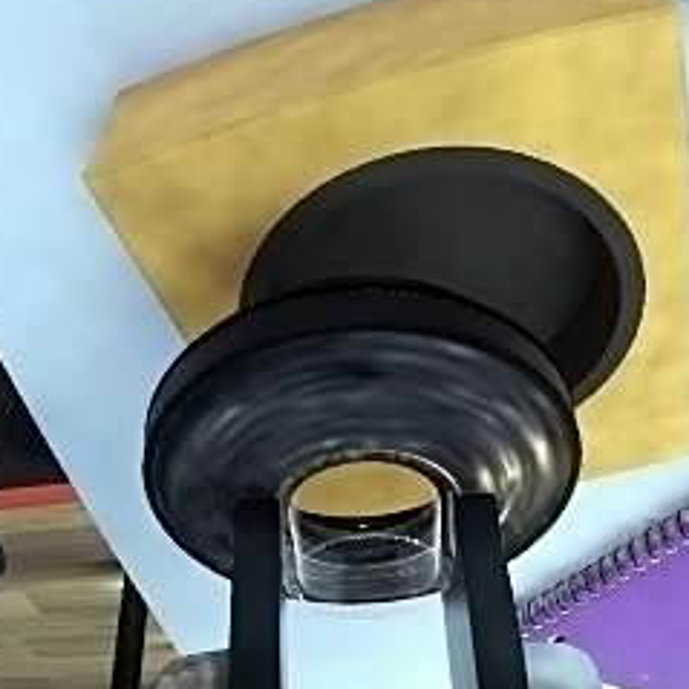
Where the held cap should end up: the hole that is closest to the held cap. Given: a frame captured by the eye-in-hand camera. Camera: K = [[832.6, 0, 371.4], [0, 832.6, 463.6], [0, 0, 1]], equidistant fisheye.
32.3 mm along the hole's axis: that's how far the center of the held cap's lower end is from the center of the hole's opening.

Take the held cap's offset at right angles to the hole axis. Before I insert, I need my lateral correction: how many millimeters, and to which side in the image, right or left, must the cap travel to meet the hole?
19.3 mm, right

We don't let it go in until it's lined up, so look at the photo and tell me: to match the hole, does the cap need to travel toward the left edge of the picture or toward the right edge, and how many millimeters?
Toward the right edge, 19.3 mm

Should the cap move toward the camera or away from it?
away

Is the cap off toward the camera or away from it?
toward

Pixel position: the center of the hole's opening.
(445, 325)

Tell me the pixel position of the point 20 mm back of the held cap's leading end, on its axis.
(365, 512)

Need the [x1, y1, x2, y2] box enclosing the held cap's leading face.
[172, 275, 544, 534]

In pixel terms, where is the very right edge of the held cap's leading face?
(545, 405)

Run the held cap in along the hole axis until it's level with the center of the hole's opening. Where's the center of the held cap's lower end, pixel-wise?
(353, 311)
